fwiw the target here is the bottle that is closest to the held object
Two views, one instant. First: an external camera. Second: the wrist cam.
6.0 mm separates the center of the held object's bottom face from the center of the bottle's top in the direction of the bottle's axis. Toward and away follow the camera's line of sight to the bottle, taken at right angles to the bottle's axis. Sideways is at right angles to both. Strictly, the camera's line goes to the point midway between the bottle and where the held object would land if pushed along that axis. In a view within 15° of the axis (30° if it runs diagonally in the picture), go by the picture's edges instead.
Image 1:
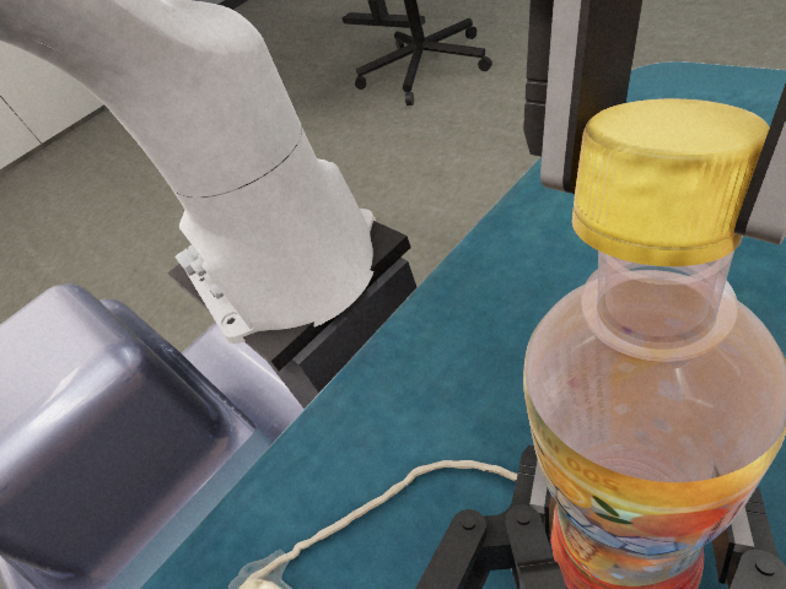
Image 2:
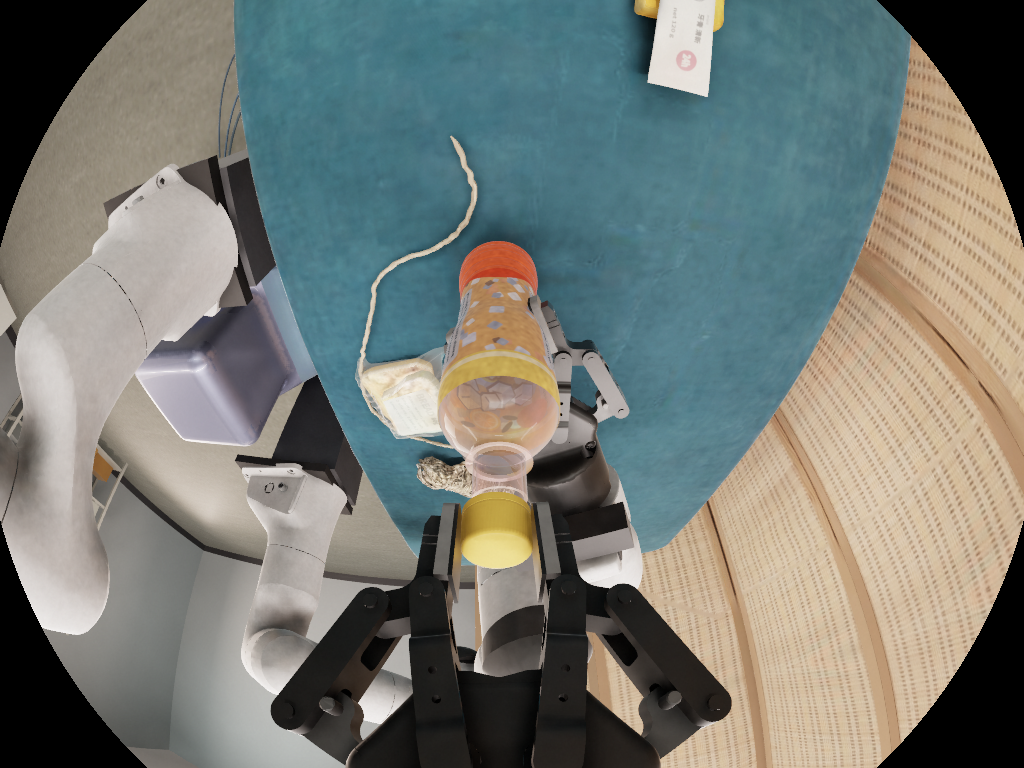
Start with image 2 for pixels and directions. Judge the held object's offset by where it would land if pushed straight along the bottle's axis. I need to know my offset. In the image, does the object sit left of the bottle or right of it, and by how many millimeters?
Left of it, 1.6 mm
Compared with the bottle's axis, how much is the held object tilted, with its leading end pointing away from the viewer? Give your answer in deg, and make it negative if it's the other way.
14
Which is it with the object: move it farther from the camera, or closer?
Move it closer to the camera, 2.6 mm.
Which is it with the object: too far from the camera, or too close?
Too far from the camera, 2.6 mm.
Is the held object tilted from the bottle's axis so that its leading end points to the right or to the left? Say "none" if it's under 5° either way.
none
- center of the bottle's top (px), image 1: (663, 239)
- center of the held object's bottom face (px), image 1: (652, 223)
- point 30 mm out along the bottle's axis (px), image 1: (683, 108)
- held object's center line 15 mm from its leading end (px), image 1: (668, 151)
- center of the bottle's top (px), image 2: (499, 500)
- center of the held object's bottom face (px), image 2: (496, 514)
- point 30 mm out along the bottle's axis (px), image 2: (501, 563)
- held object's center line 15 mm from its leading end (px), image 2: (496, 541)
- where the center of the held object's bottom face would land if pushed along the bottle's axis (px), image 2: (496, 502)
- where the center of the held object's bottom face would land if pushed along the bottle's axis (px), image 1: (650, 245)
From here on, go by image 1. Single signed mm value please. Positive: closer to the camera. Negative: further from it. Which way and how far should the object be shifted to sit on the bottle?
-1.9
